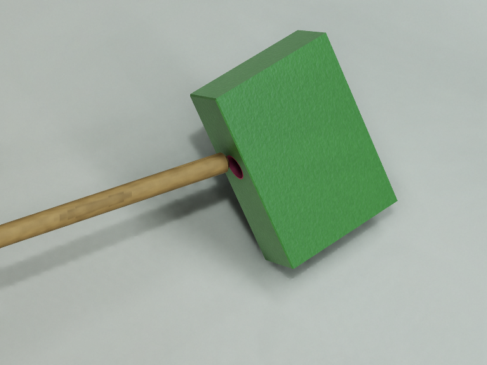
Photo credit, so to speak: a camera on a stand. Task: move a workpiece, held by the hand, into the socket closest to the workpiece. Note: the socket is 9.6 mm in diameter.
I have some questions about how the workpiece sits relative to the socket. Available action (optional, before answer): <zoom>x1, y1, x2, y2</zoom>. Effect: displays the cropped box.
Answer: <zoom>160, 130, 260, 230</zoom>
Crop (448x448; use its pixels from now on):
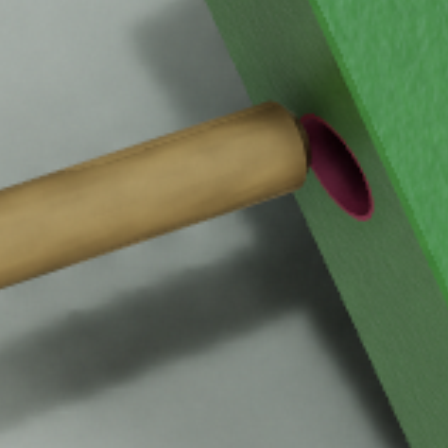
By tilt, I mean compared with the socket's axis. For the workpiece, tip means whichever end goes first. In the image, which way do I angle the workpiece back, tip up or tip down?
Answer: Tip up
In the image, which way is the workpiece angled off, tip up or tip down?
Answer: Tip down
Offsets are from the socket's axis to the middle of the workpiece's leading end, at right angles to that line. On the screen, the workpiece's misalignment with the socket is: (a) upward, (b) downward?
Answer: (a) upward
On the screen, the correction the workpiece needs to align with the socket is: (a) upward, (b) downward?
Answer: (b) downward
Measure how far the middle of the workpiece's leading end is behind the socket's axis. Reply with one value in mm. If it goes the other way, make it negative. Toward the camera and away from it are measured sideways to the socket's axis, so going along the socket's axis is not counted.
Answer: 1.2
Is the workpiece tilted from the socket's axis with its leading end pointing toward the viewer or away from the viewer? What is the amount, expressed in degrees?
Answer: Away, 5°
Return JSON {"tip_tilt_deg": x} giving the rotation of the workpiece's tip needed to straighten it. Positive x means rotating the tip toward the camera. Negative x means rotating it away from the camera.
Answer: {"tip_tilt_deg": 5}
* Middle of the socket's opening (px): [336, 167]
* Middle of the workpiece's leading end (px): [294, 141]
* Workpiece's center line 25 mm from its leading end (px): [37, 227]
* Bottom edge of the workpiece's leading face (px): [311, 185]
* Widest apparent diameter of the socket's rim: 113 px
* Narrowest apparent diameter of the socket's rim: 40 px
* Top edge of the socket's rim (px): [306, 119]
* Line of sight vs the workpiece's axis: 65°
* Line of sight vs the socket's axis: 69°
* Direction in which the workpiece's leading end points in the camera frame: [0.86, -0.29, 0.43]
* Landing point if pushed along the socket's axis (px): [308, 132]
